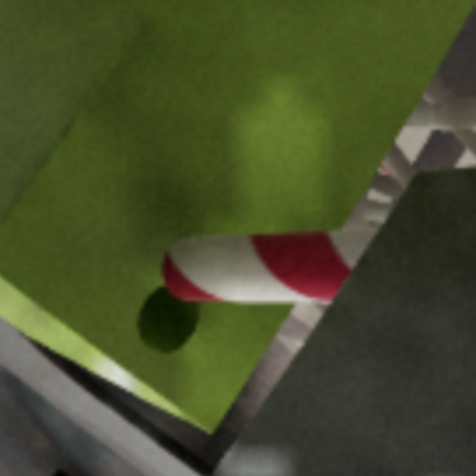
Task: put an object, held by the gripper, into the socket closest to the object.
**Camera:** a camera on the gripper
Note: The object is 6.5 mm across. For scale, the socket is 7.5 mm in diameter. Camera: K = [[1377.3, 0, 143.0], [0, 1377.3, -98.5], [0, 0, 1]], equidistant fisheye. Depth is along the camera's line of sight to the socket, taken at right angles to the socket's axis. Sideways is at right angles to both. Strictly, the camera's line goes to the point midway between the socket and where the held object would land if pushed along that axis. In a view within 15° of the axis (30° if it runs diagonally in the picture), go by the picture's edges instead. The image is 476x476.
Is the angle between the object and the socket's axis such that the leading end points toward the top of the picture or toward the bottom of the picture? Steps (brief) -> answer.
Leading end at (187, 268)
10 mm back along its center line: (251, 267)
If it were straight, that would be at (247, 290)
The difference has a component of 22.8 px toward the top of the picture
At about 10.32 px/mm, that's 22.8 / 10.32 = 2.2 mm
Its back end leans asin(2.2 / 10) = 13° that way, so its leading end points toward the bottom of the picture
Answer: Down
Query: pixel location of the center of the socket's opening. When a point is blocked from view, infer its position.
(168, 318)
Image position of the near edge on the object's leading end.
(163, 258)
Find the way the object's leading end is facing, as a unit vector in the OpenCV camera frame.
[-0.59, 0.21, 0.78]
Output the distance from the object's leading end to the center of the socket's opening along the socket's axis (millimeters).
1.7 mm
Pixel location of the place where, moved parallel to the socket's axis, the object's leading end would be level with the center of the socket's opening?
(178, 265)
